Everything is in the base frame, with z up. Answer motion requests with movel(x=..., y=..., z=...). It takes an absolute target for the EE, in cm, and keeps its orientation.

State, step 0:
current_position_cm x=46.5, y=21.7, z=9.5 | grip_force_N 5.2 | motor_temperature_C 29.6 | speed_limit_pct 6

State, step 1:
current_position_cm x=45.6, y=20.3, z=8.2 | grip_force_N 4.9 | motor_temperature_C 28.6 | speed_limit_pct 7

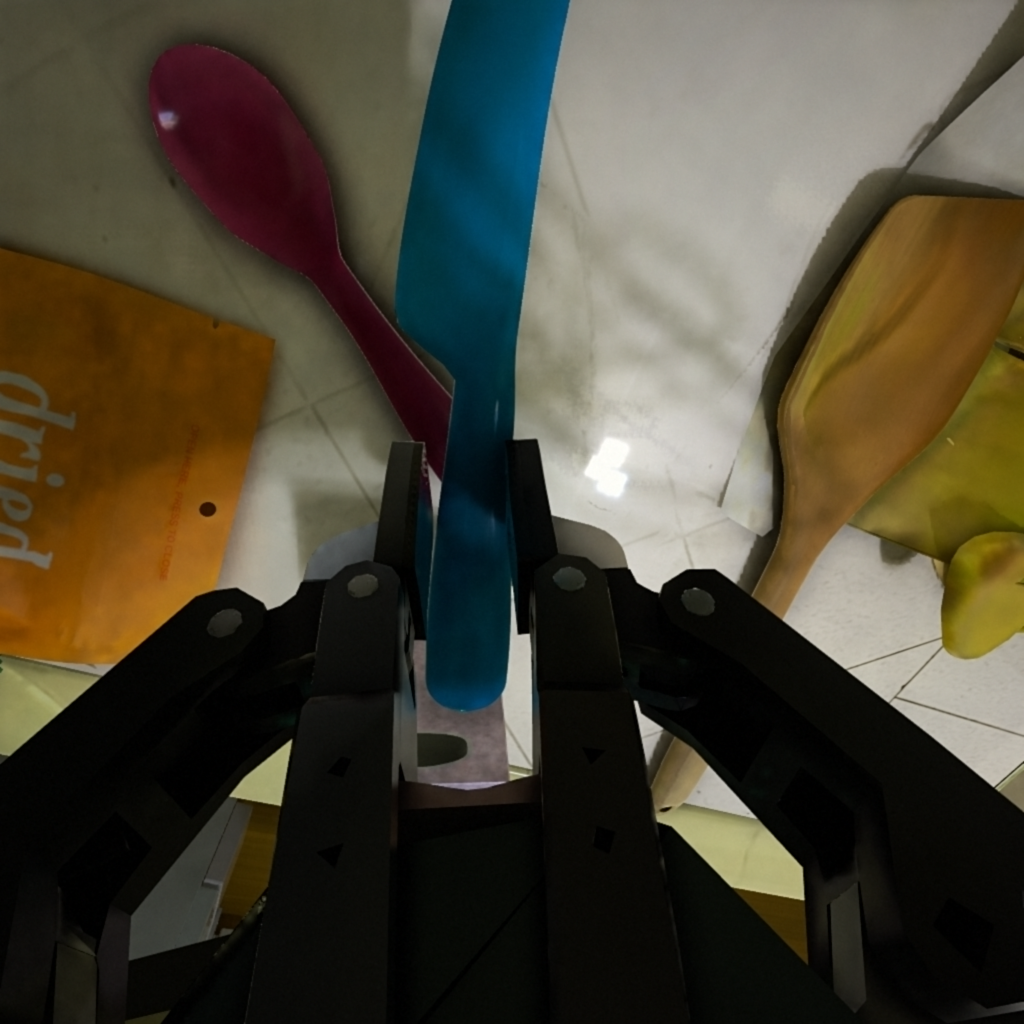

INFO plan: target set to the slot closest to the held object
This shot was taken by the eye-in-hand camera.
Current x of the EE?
45.6 cm

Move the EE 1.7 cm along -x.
movel(x=43.9, y=20.3, z=8.2)

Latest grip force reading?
4.9 N
